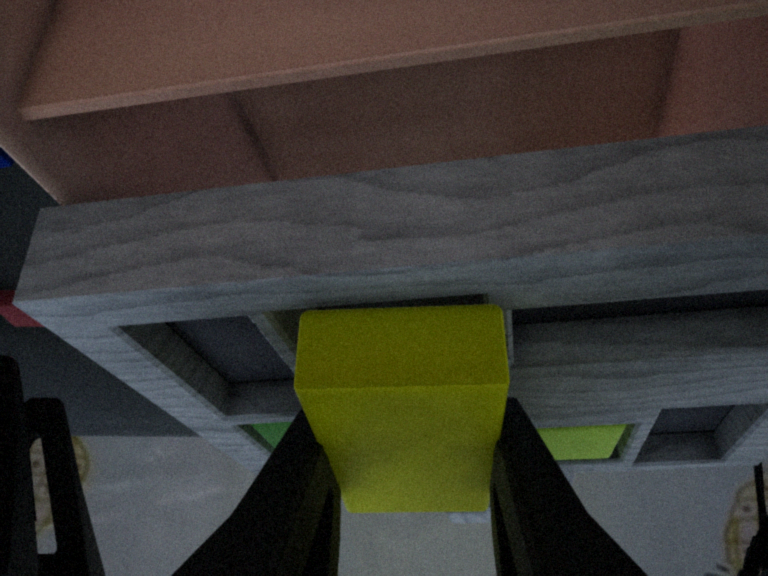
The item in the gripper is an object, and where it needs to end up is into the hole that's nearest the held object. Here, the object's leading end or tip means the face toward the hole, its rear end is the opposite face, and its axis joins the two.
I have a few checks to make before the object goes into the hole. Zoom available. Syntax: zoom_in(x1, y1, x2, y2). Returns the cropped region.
zoom_in(190, 130, 600, 540)
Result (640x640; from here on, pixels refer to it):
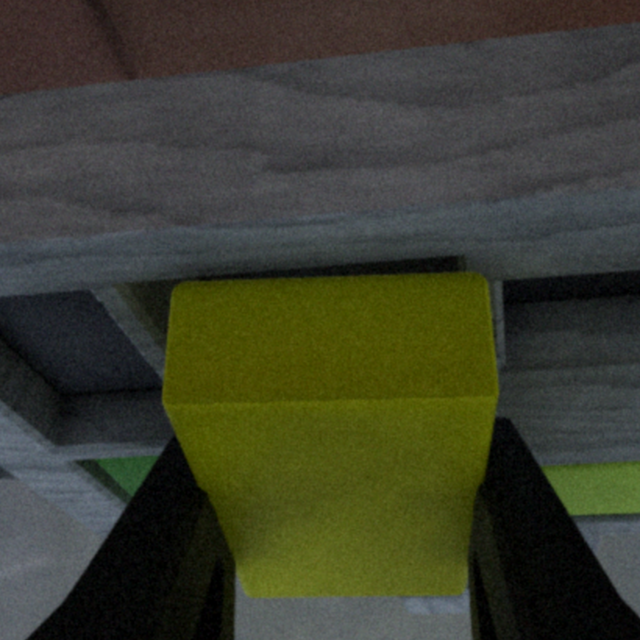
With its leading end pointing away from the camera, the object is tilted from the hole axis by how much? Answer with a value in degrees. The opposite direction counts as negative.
5
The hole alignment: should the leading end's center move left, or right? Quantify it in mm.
left, 0.7 mm
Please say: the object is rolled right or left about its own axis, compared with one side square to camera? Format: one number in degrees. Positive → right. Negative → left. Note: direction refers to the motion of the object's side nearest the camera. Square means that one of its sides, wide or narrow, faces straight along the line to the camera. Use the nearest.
-2
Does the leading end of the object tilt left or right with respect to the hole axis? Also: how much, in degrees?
0°
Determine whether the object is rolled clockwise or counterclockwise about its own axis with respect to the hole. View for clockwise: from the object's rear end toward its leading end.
clockwise
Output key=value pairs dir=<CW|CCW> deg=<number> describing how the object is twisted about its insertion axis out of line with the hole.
dir=CW deg=6
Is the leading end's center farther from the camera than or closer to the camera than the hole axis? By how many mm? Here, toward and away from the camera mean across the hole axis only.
closer, 3.0 mm
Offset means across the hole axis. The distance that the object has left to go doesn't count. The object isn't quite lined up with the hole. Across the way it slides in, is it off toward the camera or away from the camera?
toward
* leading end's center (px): (342, 409)
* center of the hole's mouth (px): (335, 391)
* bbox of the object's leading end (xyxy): [169, 265, 488, 503]
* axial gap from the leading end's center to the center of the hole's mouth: 3.3 mm
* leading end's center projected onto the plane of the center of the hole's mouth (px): (342, 381)
